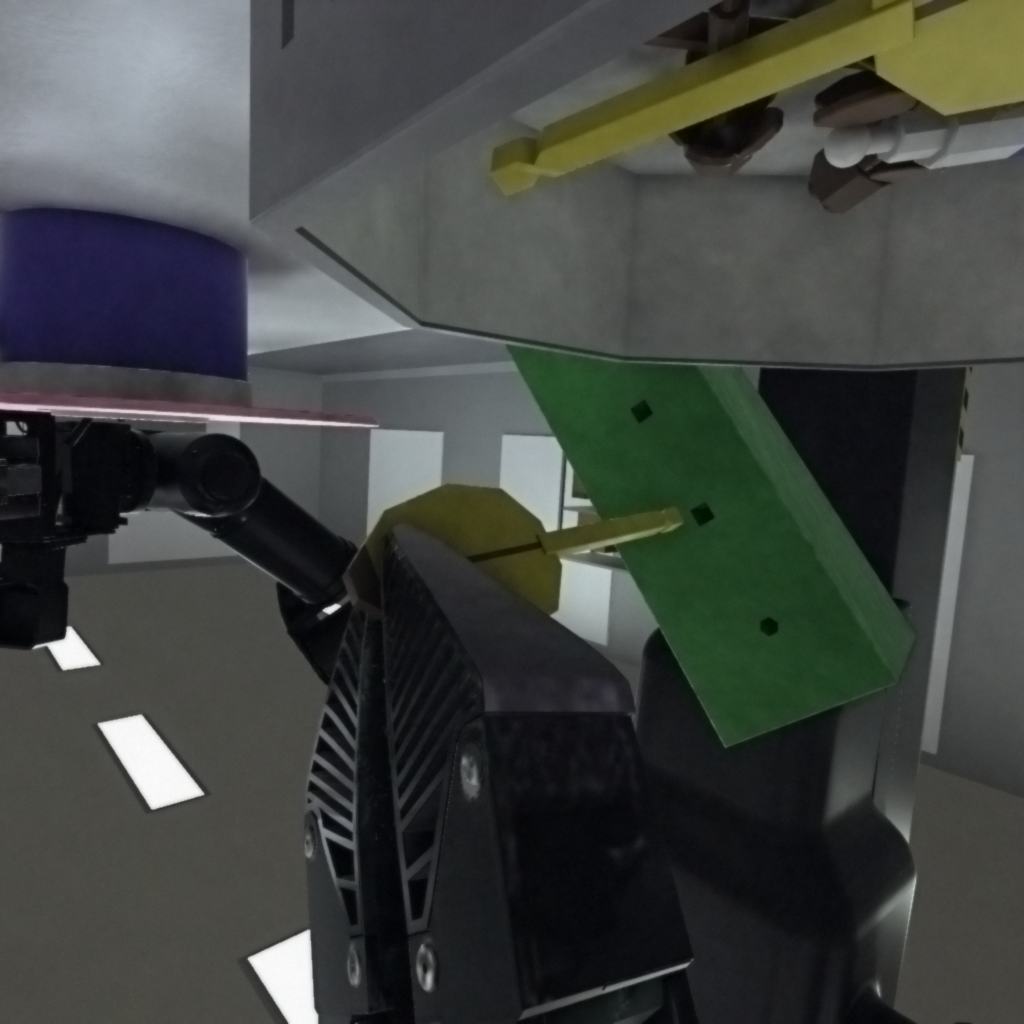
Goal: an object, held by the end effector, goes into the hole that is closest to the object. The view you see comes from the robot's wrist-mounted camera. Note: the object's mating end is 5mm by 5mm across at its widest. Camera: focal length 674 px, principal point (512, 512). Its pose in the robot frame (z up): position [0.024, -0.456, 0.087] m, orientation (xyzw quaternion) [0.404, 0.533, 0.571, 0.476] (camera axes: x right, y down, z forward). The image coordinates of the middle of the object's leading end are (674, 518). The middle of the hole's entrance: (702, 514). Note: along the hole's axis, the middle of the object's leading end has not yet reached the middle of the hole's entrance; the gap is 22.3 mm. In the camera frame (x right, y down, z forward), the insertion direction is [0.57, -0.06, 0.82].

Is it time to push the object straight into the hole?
Not yet. Swing the object's tail end 13° toward the viewer, pivoting on its leading end. Then guide it straight in.
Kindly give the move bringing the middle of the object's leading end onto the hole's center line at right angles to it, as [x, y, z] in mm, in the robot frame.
[-0.1, 0.1, 0.1]
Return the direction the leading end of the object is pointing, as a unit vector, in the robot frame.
[0.50, 0.86, -0.08]
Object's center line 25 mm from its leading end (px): (616, 531)
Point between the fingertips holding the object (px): (414, 533)
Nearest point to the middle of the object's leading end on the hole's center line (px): (674, 519)
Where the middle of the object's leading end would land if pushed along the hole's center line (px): (701, 513)
